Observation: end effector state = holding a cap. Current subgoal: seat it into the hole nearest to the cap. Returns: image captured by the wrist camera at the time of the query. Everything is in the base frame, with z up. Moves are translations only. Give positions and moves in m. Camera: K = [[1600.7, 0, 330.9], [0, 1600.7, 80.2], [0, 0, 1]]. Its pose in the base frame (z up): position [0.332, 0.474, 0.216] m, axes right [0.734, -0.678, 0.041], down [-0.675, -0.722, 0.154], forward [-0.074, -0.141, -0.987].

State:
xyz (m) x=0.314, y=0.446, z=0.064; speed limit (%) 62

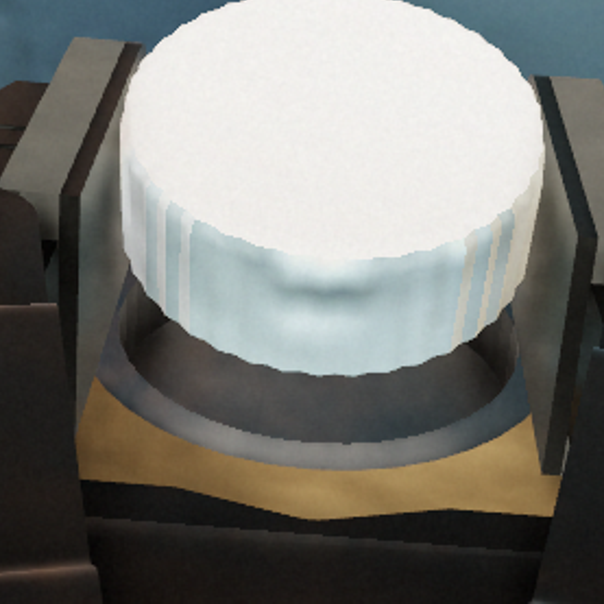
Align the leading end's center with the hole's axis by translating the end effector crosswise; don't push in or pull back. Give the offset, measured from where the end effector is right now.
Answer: x=0.003, y=0.001, z=-0.011
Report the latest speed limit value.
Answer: 62%
